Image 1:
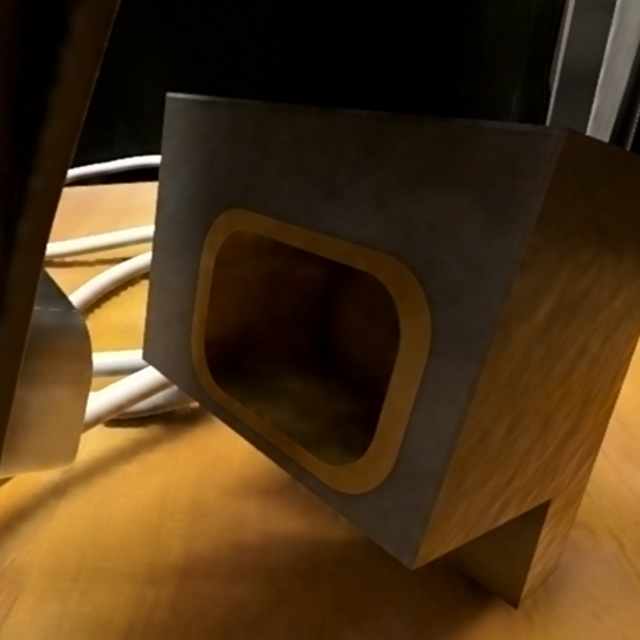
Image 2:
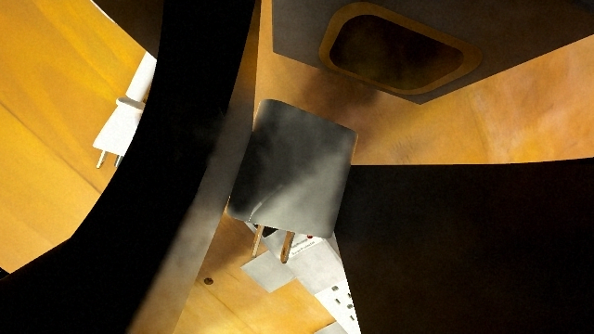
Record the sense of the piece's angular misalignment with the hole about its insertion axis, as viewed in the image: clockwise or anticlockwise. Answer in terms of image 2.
clockwise

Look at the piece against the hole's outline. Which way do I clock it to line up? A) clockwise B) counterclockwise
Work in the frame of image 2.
B

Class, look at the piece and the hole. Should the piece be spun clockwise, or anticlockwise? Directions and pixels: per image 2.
anticlockwise

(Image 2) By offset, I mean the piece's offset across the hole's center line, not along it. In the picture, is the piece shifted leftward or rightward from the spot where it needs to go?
It's shifted leftward.

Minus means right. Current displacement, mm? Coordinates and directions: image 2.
25 mm

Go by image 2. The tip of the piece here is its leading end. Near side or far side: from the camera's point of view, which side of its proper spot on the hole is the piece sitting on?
Far side

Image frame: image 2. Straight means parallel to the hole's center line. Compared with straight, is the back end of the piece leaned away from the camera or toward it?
Toward the camera

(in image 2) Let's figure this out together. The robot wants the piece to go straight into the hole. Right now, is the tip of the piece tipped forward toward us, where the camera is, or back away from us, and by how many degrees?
Back away from us, 4 degrees.
